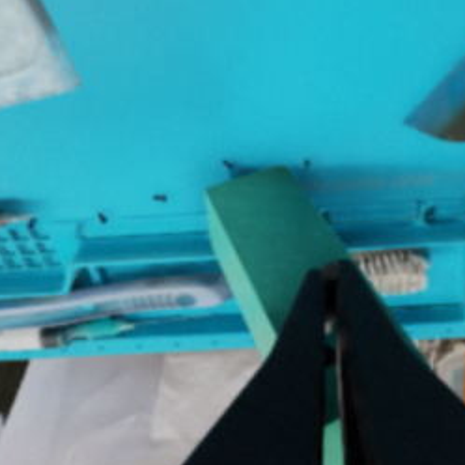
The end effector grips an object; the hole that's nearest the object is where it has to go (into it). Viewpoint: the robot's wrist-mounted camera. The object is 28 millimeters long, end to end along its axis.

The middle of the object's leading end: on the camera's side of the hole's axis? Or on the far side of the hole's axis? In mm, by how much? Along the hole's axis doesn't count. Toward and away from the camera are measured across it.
2.6 mm to the far side
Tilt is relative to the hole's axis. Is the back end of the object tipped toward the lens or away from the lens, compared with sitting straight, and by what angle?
Toward the lens, 10°
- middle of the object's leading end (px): (327, 332)
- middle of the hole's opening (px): (326, 356)
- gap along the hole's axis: 5.1 mm
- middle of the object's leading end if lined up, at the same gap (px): (326, 342)
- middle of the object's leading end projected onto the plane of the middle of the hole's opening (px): (327, 345)
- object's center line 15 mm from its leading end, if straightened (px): (329, 289)
